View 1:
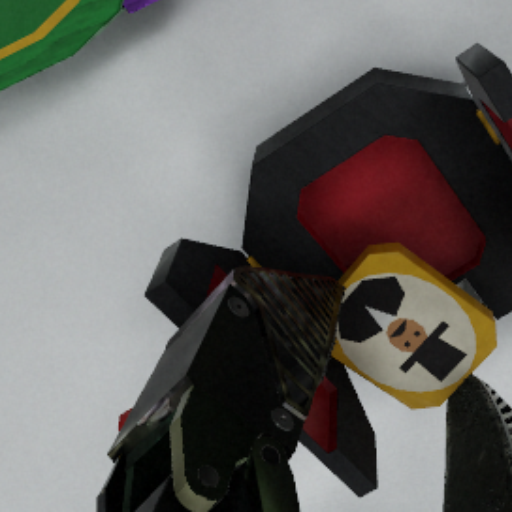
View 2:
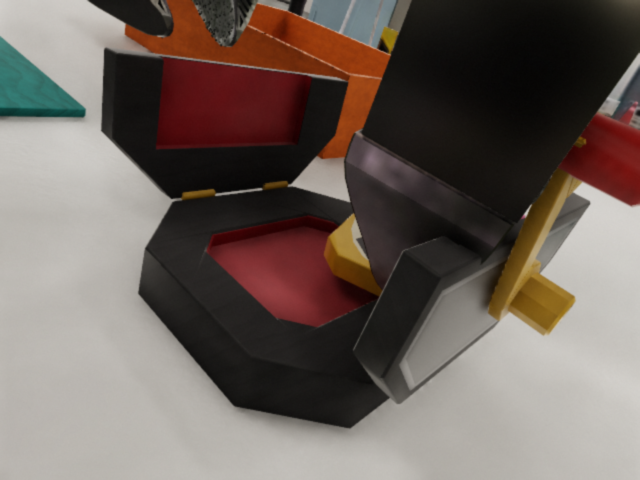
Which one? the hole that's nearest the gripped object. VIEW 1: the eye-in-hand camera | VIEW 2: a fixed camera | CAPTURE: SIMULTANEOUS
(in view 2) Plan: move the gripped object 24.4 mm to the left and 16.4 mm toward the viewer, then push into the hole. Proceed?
No. Swing the gripped object's rear end 5 degrees to the right and 6 degrees away from the viewer, pivoting on its leading end. Twist it 17 degrees clockwise, as seen from its rear end. Then make that move, and guide it straight in.

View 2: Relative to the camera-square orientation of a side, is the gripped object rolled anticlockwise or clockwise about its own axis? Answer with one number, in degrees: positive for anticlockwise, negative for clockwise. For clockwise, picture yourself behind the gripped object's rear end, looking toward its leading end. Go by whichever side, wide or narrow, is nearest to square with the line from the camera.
-8
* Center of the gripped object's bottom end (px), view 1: [404, 322]
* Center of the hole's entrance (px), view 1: [394, 229]
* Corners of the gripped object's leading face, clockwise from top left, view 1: [381, 229], [506, 321], [425, 406], [300, 323]
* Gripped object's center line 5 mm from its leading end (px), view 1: [405, 331]
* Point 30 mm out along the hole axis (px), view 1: [404, 288]
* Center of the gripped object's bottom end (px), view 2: [406, 255]
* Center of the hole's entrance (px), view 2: [311, 259]
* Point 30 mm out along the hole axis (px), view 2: [347, 159]
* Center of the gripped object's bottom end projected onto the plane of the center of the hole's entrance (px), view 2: [401, 266]
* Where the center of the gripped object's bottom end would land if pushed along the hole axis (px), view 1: [403, 314]
